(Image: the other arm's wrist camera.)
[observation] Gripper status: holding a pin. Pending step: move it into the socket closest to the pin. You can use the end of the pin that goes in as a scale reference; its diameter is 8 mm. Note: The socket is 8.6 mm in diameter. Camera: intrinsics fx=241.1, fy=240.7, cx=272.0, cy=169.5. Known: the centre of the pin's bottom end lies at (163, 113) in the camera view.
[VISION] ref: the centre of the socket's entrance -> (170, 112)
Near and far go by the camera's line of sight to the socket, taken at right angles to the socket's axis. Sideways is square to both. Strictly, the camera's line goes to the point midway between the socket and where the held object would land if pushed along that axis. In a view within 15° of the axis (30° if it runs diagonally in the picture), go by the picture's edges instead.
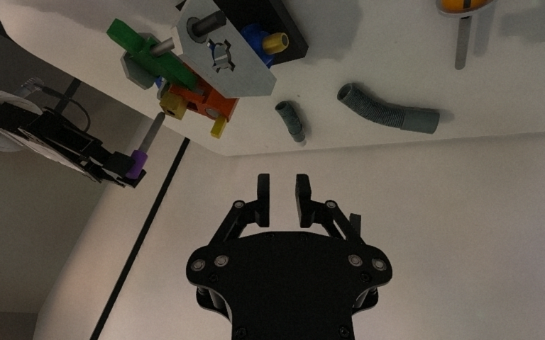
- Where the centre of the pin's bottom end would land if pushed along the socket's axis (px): (163, 111)
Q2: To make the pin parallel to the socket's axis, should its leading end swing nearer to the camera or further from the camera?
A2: Nearer
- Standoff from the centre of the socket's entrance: 2.1 mm
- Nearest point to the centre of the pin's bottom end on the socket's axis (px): (169, 114)
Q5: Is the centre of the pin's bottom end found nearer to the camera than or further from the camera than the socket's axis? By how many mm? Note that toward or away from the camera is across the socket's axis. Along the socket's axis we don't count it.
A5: Hard to tell from this view: probably between 0.0 mm and 15.0 mm further. A closer look or another angle would help.
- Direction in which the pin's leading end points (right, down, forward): [0.18, -0.85, 0.49]
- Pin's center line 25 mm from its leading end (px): (153, 131)
